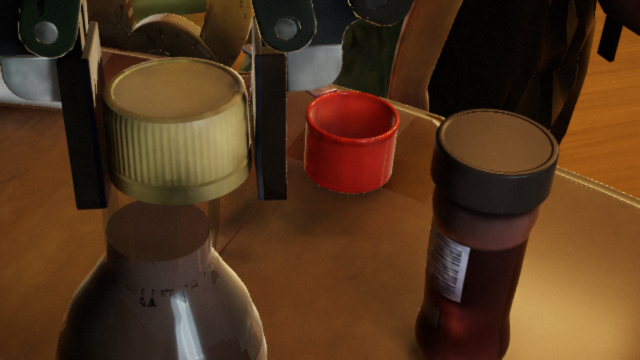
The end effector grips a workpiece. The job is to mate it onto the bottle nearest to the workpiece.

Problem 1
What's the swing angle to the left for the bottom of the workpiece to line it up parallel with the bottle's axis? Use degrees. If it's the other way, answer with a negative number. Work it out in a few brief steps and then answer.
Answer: Bottom at (180, 165)
20 mm back along its center line: (175, 88)
If it were straight, that would be at (179, 91)
The difference has a component of 4.3 px to the left
At about 4.55 px/mm, that's 4.3 / 4.55 = 0.9 mm
Its top leans asin(0.9 / 20) = 3° that way, so its bottom points to the right
=> 3
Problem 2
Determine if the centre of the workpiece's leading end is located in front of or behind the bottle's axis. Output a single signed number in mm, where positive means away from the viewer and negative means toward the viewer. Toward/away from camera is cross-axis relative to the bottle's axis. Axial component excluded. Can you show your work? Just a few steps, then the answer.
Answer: Bottom at (180, 165), bottle at (160, 179)
Gap along the axis ≈ 2.4 mm
Pushed straight on, it lands at (180, 174)
Its miss has a component of 4.4 px away from the viewer
Scale that way ≈ 2.51 px/mm
Offset = 4.4 / 2.51 = 1.8 mm
=> 1.8
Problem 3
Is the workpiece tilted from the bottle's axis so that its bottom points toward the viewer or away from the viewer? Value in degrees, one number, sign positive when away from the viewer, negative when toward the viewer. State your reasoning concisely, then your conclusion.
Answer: If it were straight, the workpiece would be seen about 55° from end-on
It's seen about 59° from end-on
Its top leans 59 - 55 = 4° away from the viewer, so its bottom points toward the viewer
=> -4
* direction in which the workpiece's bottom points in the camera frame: [-0.01, 0.85, 0.53]
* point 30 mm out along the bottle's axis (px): (157, 65)
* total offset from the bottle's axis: 4.9 mm
